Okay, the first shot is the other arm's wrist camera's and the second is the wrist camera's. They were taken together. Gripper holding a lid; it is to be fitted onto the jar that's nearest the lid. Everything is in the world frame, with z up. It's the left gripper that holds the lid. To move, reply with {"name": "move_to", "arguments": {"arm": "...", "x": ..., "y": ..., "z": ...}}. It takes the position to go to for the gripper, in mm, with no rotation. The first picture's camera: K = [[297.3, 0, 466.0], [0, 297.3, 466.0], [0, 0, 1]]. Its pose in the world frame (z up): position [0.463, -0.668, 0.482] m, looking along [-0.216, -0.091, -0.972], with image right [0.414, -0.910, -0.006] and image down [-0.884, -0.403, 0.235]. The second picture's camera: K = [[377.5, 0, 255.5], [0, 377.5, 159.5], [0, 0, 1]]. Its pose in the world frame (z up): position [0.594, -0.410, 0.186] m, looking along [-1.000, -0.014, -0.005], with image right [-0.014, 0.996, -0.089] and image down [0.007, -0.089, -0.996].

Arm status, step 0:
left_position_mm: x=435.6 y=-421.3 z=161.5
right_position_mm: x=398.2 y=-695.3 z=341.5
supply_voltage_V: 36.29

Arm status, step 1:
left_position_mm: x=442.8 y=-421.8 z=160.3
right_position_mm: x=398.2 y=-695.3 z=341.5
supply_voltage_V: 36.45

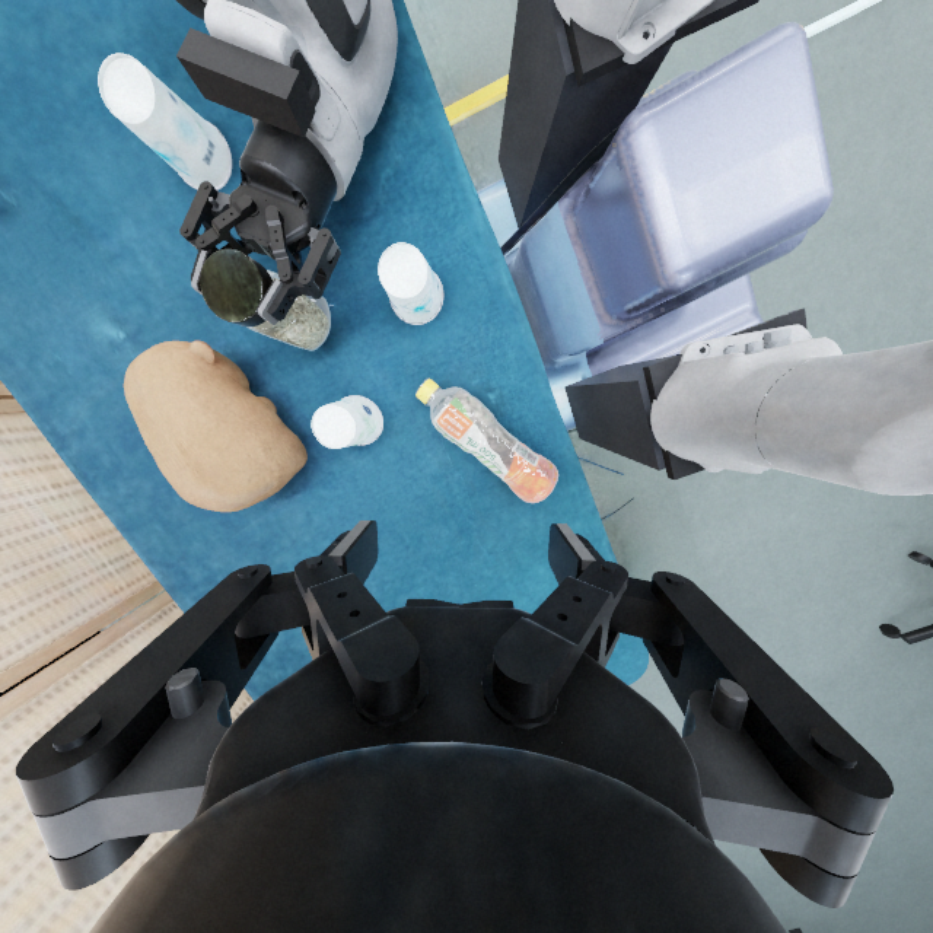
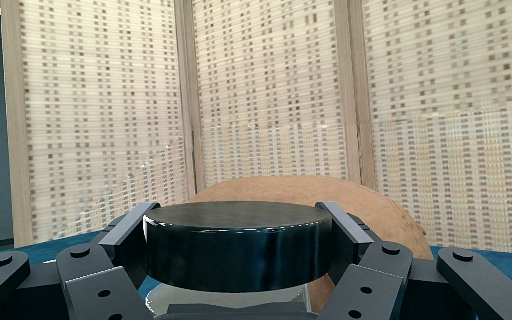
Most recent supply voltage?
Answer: 36.45 V
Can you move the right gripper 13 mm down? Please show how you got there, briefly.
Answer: Now at x=398.2 y=-695.3 z=341.5
Move by x=0.0 y=0.0 z=-13.0
x: 398.2 + 0.0 = 398.2
y: -695.3 + 0.0 = -695.3
z: 341.5 - 13.0 = 328.5
=> {"name": "move_to", "arguments": {"arm": "right", "x": 398.2, "y": -695.3, "z": 328.5}}
